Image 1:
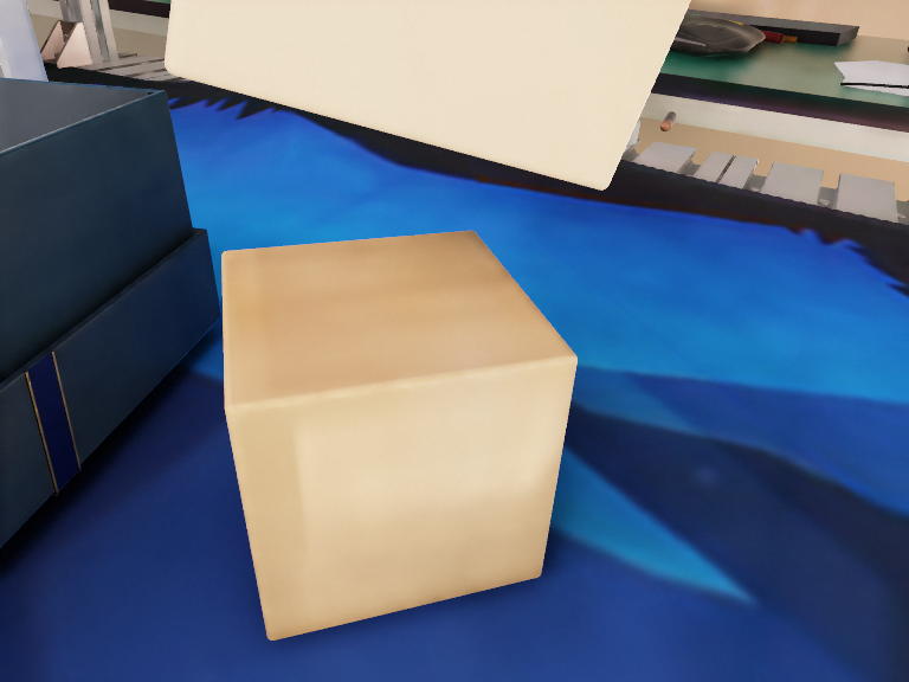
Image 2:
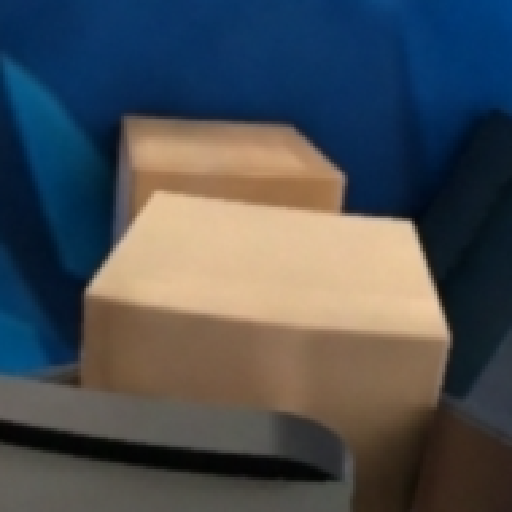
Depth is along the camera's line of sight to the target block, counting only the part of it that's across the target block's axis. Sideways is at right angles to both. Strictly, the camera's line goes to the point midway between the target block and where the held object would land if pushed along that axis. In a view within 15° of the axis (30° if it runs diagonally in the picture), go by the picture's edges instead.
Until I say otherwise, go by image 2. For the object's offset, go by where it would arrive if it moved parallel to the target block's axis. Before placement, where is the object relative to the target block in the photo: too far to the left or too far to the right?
It's too far to the right.
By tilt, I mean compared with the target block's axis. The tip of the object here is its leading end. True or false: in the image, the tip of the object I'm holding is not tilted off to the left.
True
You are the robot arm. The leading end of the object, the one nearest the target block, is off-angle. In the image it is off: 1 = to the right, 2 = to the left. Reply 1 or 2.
1
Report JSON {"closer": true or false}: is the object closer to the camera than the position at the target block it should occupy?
{"closer": true}
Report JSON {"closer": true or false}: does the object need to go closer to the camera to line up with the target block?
{"closer": false}
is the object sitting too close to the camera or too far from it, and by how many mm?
too close to the camera, 2.7 mm
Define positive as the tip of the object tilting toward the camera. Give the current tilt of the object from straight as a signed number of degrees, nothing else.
-9
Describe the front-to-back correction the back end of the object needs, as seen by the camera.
Leaning away from the camera
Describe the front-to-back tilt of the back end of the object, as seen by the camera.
Leaning toward the camera
